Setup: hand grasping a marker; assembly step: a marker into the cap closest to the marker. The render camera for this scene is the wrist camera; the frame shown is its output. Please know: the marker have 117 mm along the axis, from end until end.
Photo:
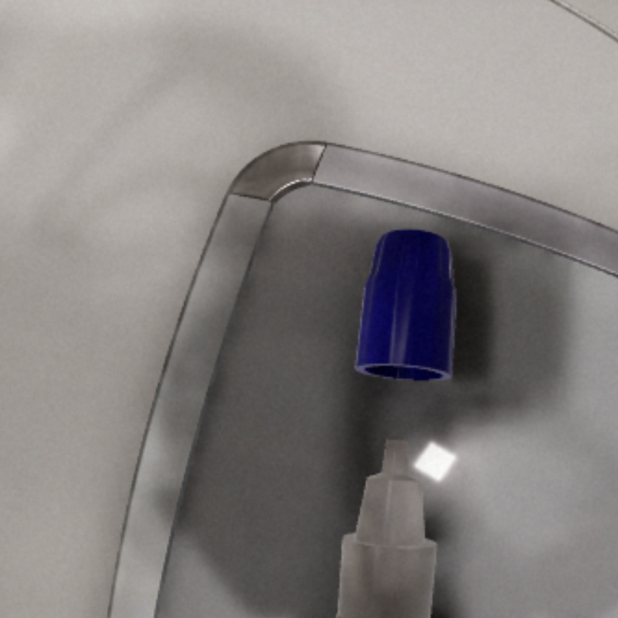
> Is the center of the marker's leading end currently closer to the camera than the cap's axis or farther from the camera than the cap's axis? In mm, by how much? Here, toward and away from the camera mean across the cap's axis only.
Hard to tell from this view: somewhere between 10 mm closer and 0 mm. A closer look or another angle would help.
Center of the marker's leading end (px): [397, 440]
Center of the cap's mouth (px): [403, 373]
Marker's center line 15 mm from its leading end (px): [391, 521]
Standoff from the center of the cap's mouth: 13 mm
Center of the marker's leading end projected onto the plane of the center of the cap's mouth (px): [403, 371]
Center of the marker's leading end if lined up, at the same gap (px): [397, 440]
